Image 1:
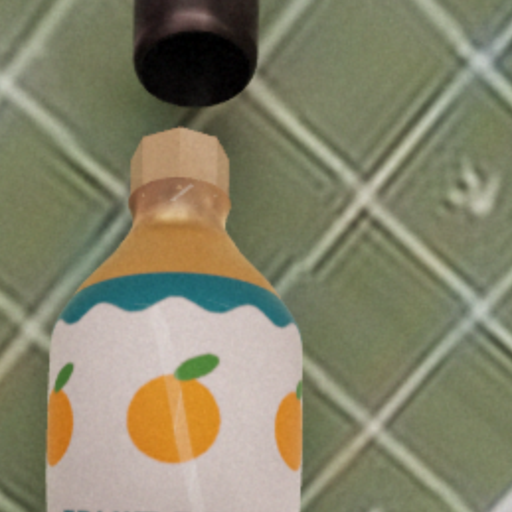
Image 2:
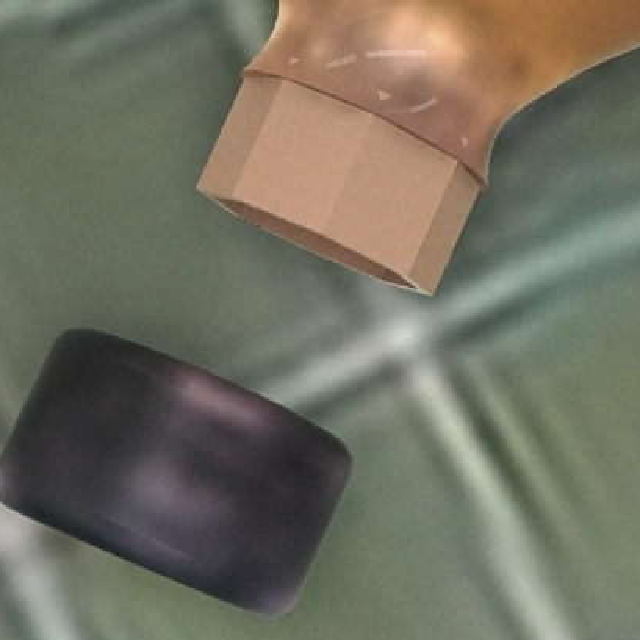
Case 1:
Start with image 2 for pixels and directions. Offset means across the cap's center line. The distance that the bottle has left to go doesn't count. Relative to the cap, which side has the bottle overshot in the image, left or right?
Right
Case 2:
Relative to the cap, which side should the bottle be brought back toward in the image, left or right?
Left
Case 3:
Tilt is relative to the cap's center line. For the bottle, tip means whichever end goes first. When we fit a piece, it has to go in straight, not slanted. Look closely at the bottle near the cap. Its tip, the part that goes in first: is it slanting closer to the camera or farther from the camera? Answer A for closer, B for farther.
B
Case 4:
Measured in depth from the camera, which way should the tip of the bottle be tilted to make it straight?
Toward the camera
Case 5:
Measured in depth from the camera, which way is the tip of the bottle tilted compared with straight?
Away from the camera
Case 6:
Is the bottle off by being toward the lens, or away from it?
Away from the lens, 4.7 mm.
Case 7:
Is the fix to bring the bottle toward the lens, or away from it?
Toward the lens, 4.7 mm.
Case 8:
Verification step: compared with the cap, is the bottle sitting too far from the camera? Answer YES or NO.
YES
